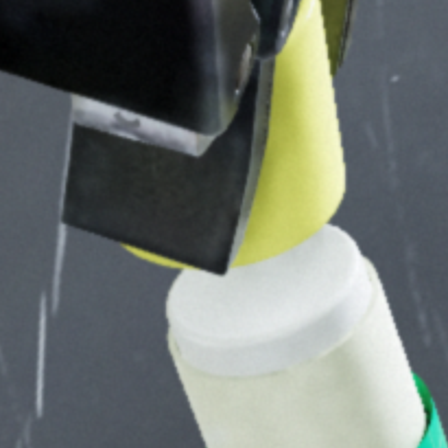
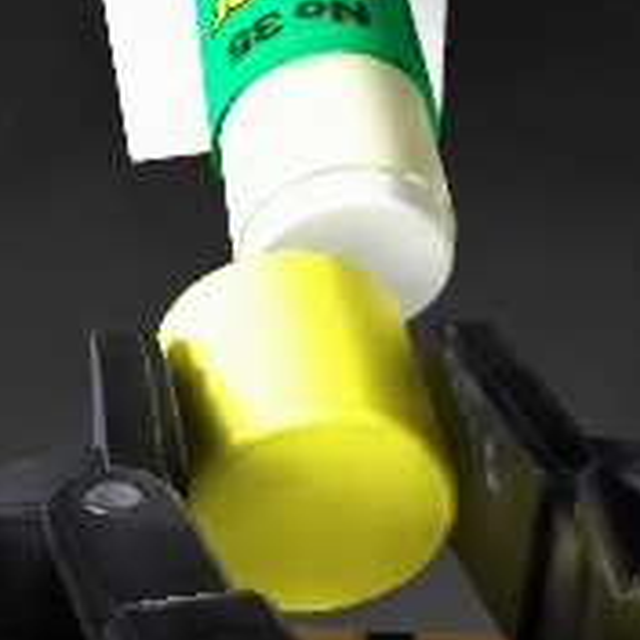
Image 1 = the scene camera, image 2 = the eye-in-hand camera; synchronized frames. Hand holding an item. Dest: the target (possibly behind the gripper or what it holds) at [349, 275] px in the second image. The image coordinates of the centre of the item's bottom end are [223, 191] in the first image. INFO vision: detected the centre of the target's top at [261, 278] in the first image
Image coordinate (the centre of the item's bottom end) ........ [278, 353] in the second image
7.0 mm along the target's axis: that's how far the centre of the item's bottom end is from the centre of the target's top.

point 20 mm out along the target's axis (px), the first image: [213, 146]
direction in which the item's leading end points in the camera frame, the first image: [0.11, 0.76, 0.64]
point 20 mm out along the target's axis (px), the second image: [373, 403]
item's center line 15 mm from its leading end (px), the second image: [297, 434]
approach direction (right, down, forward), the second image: [0.00, -0.77, 0.64]
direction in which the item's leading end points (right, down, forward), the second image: [-0.02, -0.63, 0.77]
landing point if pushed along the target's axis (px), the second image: [272, 310]
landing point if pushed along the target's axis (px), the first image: [239, 236]
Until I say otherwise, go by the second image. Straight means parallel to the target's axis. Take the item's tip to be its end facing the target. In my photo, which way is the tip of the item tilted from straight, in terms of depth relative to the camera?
Away from the camera
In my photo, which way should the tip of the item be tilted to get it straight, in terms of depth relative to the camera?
Toward the camera
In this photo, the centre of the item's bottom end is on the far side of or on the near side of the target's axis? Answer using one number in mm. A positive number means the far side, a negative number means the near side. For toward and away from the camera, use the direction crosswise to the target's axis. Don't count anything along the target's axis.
4.0
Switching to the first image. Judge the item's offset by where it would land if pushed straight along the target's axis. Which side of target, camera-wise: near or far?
Far.
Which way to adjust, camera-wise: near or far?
Near.
